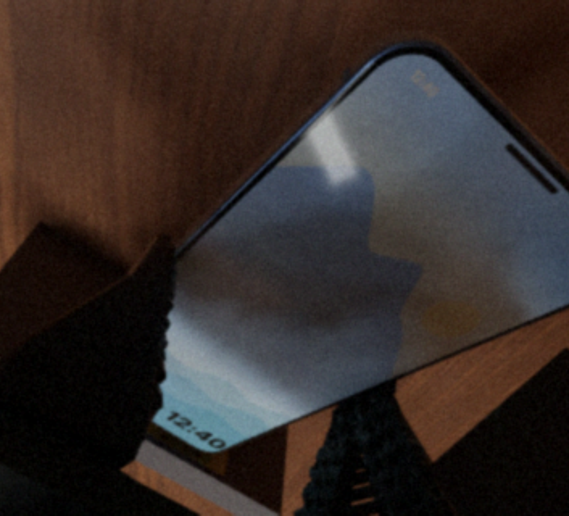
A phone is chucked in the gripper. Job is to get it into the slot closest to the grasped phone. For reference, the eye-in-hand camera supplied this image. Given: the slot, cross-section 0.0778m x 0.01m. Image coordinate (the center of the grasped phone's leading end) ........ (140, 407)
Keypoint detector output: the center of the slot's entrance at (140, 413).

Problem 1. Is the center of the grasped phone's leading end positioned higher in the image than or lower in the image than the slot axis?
higher

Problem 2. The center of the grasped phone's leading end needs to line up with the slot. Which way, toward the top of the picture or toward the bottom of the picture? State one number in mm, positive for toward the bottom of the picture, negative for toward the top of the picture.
2

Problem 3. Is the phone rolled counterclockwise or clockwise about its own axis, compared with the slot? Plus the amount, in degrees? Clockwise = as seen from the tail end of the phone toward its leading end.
1.1° clockwise

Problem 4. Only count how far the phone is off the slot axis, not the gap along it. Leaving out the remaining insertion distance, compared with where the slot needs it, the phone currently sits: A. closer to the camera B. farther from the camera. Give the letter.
A

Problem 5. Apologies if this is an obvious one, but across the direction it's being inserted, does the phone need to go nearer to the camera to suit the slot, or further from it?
further

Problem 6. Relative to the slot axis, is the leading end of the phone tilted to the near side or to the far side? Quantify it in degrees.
0.3° to the near side
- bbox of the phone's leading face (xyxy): [68, 358, 205, 453]
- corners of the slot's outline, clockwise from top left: (68, 359), (213, 444), (209, 465), (57, 379)
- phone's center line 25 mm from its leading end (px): (172, 386)
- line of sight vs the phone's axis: 34.4°
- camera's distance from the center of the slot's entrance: 20.7 cm
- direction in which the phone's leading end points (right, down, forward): [-0.56, 0.53, 0.64]
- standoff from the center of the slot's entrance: 7 mm
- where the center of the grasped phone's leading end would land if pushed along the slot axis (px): (132, 412)
